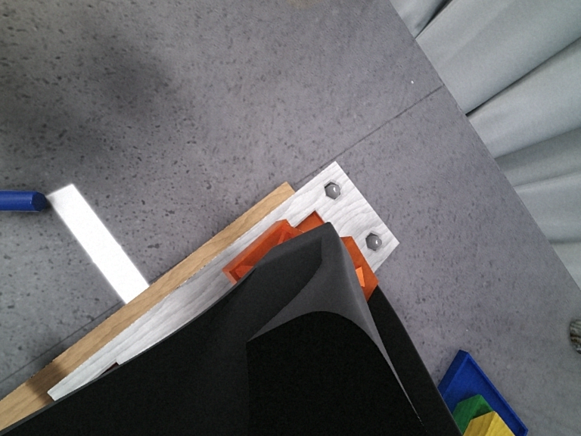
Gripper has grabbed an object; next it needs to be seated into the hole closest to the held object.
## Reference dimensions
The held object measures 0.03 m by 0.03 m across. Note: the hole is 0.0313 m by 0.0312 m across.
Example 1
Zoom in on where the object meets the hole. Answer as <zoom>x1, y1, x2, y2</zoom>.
<zoom>50, 76, 410, 436</zoom>
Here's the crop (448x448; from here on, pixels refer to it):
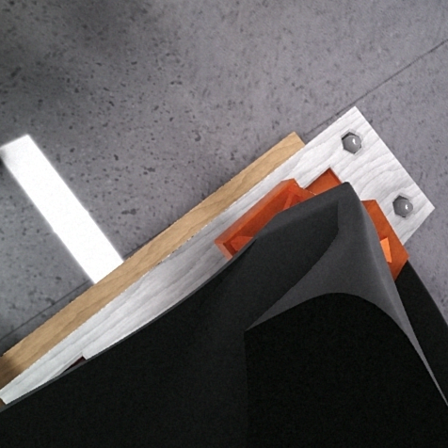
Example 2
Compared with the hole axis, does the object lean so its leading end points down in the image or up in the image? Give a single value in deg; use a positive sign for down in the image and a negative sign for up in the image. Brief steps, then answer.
Leading end at [276, 244]
10 mm back along its center line: [293, 245]
If it were straight, that would be at [284, 245]
The difference has a component of 0.8 px down in the image
At about 3.49 px/mm, that's 0.8 / 3.49 = 0.2 mm
Its tail end leans asin(0.2 / 10) = 1° that way, so its leading end points up in the image
=> -1
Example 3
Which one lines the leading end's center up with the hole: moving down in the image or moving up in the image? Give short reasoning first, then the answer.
Leading end at [276, 244], hole at [328, 222]
Gap along the axis ≈ 7.4 mm
Pushed straight in, it lands at [271, 243]
Its miss has a component of 21.0 px down in the image
Scale that way ≈ 2.81 px/mm
Offset = 21.0 / 2.81 = 7.5 mm
=> up
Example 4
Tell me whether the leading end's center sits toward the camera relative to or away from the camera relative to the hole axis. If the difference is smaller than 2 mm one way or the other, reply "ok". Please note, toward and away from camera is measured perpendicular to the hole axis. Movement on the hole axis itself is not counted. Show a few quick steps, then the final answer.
Leading end at [276, 244], hole at [328, 222]
Gap along the axis ≈ 7.4 mm
Pushed straight in, it lands at [271, 243]
Its miss has a component of 57.2 px toward the camera
Scale that way ≈ 2.63 px/mm
Offset = 57.2 / 2.63 = 21.7 mm
=> toward
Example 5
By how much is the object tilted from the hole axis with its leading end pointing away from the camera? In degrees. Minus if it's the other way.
-17
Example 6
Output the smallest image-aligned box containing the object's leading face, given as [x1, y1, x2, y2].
[212, 179, 326, 314]
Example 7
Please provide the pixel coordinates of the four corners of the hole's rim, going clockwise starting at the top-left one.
[269, 217], [331, 164], [381, 226], [326, 286]
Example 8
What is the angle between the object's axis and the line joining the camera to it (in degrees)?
31 degrees
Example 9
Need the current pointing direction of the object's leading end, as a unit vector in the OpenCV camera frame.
[-0.57, 0.13, 0.81]
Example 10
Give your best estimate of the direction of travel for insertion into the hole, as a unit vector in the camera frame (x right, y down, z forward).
[-0.30, 0.18, 0.94]
